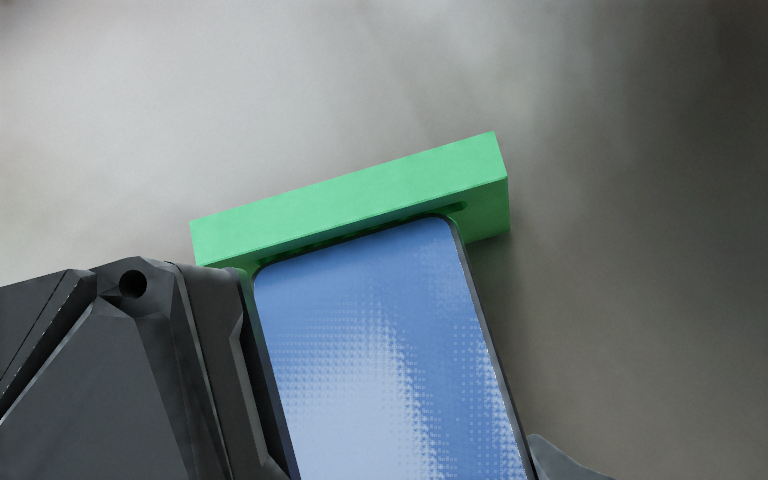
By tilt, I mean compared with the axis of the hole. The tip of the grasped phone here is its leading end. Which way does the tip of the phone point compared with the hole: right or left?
Right

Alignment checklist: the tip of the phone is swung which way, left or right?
right

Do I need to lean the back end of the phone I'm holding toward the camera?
No.

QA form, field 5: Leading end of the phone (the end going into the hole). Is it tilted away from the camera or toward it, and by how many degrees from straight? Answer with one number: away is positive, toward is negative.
24°

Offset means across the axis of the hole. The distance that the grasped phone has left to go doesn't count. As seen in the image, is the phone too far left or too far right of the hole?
Too far left

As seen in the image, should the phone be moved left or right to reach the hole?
Right
